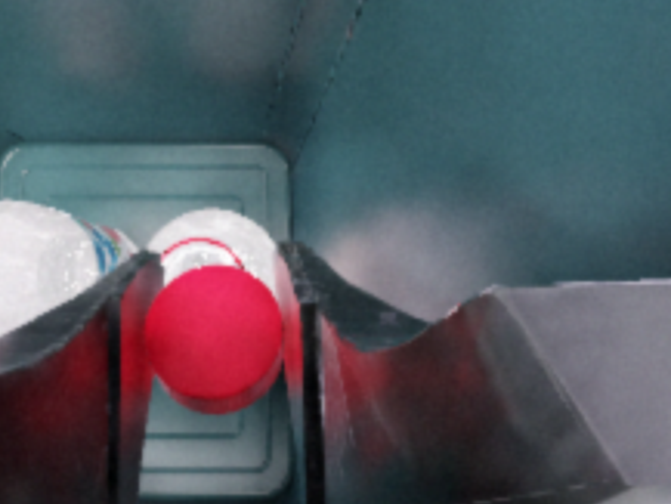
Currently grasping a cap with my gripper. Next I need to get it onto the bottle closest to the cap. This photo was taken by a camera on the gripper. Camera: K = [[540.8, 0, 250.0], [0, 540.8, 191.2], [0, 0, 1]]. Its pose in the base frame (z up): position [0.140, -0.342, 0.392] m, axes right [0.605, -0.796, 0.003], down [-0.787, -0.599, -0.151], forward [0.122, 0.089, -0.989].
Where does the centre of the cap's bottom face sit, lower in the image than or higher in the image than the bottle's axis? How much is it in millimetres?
12.9 mm lower
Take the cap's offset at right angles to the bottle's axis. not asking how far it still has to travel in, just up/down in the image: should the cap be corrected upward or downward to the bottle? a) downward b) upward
b
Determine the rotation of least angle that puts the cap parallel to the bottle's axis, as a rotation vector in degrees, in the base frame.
[18, -19, 0]
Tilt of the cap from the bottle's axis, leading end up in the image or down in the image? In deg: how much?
26 degrees down
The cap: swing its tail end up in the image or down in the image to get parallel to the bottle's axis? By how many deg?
26 degrees down
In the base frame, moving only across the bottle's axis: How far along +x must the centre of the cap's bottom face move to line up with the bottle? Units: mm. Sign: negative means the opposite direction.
5.1
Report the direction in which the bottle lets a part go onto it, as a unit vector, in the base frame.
[0.00, 0.00, -1.00]
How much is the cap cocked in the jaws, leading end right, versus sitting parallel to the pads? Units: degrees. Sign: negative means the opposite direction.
1
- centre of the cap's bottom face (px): (218, 345)
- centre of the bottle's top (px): (194, 288)
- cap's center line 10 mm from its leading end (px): (214, 330)
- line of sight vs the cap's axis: 20 degrees
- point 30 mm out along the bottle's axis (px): (182, 291)
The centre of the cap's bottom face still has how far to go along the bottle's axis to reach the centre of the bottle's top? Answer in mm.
Unclear when looking along the axis: roughly 23 to 41 mm. A look from the side would settle it.
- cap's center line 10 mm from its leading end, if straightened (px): (216, 351)
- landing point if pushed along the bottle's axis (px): (223, 333)
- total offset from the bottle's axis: 15.4 mm
